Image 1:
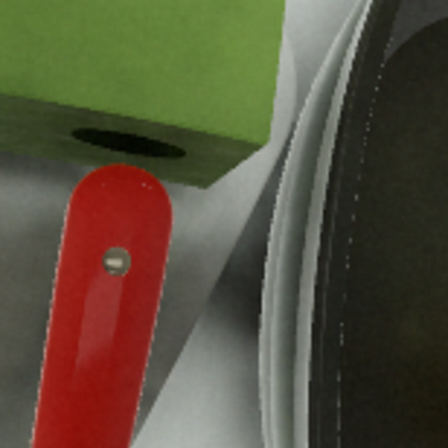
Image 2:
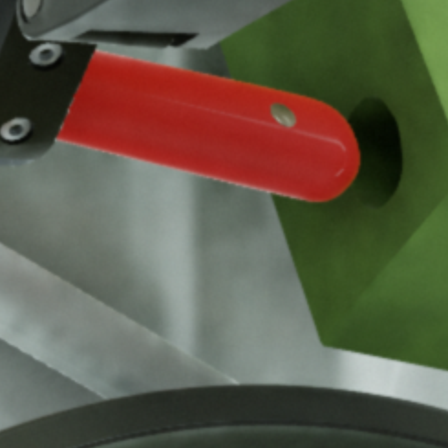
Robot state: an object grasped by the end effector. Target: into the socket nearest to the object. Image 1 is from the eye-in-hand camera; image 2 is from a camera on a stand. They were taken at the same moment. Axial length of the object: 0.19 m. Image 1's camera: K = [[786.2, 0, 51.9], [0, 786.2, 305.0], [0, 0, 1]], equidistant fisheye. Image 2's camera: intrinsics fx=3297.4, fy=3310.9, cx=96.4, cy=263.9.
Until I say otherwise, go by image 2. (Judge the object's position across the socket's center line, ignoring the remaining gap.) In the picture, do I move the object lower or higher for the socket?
Move it higher in the picture.
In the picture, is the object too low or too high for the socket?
It's too low in the picture.
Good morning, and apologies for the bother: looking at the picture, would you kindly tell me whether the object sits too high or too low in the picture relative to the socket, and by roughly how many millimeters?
Too low, by 1.8 mm
